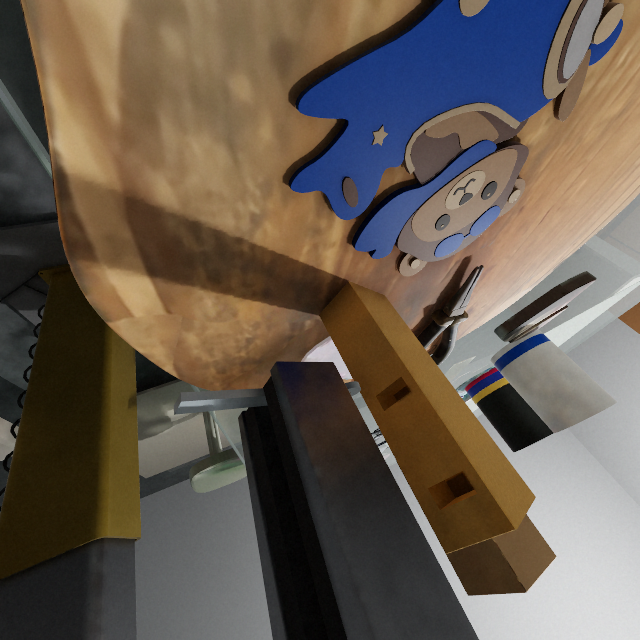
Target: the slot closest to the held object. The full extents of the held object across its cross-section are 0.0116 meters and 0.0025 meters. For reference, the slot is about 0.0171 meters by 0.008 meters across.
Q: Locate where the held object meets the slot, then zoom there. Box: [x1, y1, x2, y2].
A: [310, 310, 430, 430]
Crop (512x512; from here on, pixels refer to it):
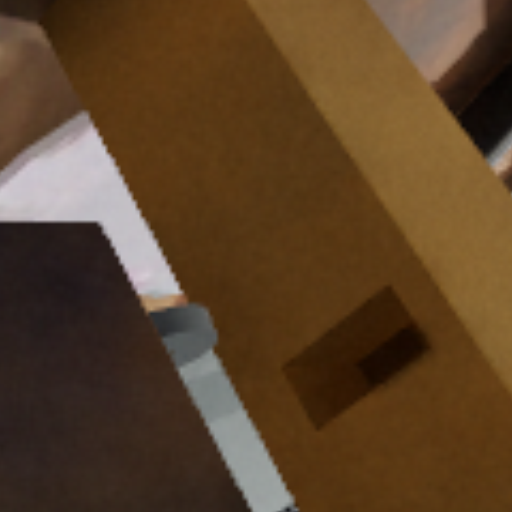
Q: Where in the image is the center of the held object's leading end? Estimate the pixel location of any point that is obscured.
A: (198, 342)
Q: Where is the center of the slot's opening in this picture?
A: (352, 358)
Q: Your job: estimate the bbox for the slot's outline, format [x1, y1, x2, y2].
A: [280, 282, 431, 431]
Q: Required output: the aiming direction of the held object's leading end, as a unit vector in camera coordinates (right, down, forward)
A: [0.79, 0.10, 0.60]
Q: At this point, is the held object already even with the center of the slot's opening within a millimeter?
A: no
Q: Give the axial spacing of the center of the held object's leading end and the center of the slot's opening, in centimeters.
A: 2.65
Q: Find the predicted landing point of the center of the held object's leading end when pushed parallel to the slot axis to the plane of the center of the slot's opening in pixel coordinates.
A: (345, 337)
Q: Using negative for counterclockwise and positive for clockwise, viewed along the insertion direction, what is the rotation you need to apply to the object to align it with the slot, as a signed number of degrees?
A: -6.1°
